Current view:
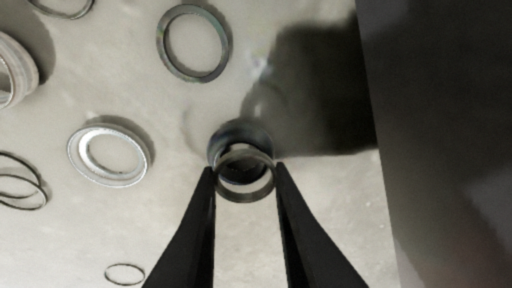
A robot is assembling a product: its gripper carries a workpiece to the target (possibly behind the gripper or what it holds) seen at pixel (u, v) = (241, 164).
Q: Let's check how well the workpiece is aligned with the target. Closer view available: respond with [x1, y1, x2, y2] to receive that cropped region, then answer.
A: [170, 120, 300, 250]
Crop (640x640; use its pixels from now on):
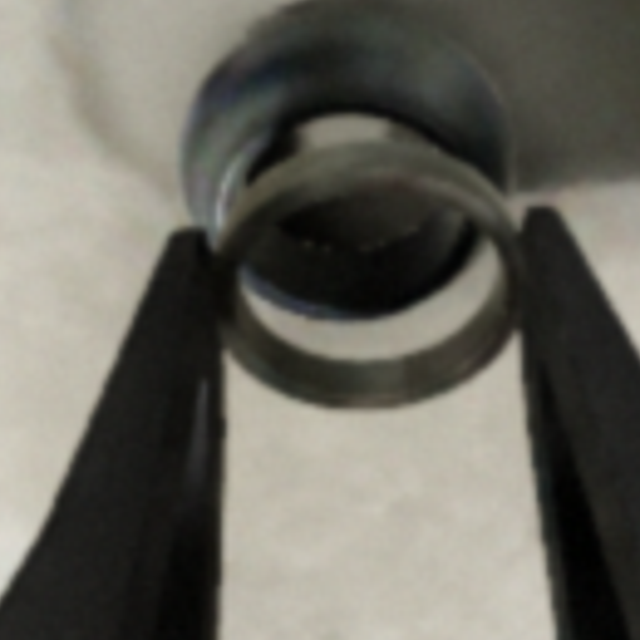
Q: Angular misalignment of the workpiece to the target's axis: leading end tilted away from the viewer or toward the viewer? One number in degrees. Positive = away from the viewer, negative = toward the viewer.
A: -4
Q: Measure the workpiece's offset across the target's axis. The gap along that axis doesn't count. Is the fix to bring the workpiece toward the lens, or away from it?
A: Away from the lens, 4 mm.
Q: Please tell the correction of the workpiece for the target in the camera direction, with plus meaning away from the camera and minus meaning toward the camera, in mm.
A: +4 mm
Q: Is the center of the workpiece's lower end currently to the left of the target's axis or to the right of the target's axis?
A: right
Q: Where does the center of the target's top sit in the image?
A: (350, 218)
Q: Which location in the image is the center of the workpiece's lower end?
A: (369, 266)
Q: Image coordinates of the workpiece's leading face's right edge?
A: (520, 258)
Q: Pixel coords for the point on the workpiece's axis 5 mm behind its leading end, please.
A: (371, 296)
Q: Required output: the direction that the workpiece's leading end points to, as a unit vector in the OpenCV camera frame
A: [-0.09, -0.52, 0.85]
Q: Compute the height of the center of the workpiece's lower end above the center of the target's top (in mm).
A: 16 mm
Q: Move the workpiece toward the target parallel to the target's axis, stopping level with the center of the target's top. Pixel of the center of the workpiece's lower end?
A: (365, 194)
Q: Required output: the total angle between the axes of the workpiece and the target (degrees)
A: 4°
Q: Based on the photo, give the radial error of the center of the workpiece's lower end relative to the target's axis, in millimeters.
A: 4 mm
